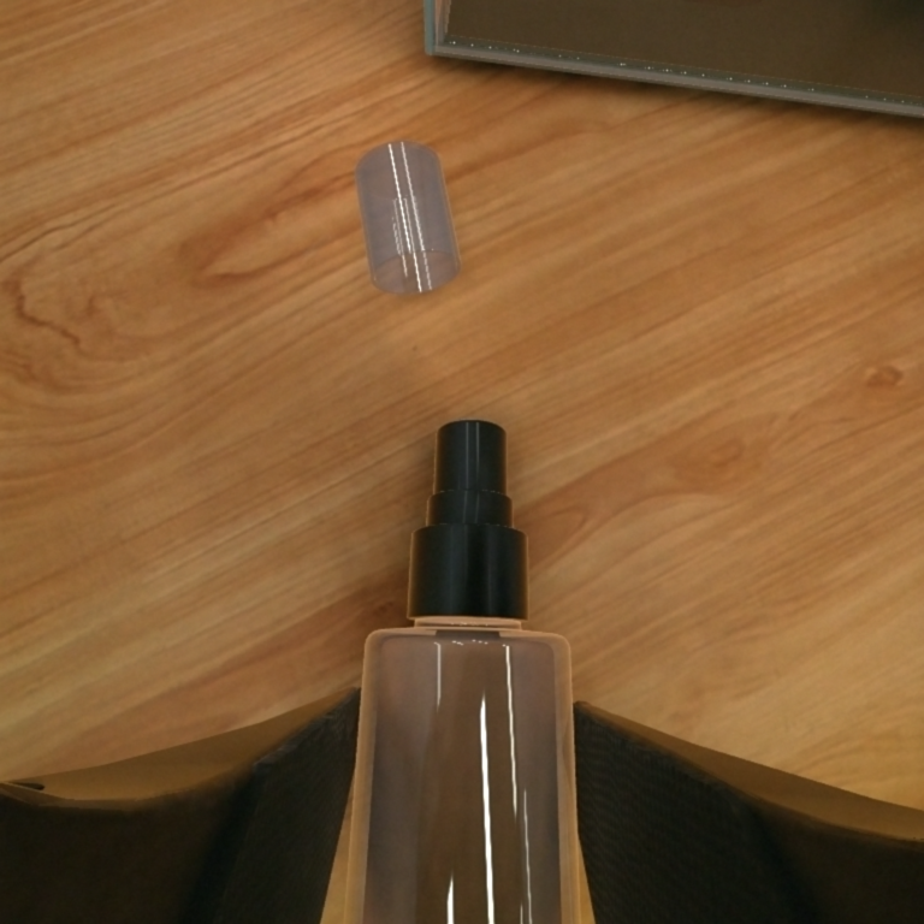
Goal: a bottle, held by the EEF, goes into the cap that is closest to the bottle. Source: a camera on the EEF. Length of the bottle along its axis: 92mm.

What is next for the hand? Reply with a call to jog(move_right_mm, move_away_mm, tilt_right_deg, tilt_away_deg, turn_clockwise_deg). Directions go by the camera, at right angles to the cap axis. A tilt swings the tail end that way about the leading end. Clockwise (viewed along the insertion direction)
jog(-5.6, -2.0, 11, 13, 0)
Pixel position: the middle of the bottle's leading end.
[471, 431]
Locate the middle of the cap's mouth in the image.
[416, 274]
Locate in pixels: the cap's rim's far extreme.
[420, 291]
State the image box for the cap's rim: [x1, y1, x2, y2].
[374, 252, 457, 293]
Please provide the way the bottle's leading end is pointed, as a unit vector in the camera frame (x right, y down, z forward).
[0.02, -0.94, 0.33]
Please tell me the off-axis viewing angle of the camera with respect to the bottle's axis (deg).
68°
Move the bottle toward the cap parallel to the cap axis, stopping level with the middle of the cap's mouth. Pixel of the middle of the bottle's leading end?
[442, 273]
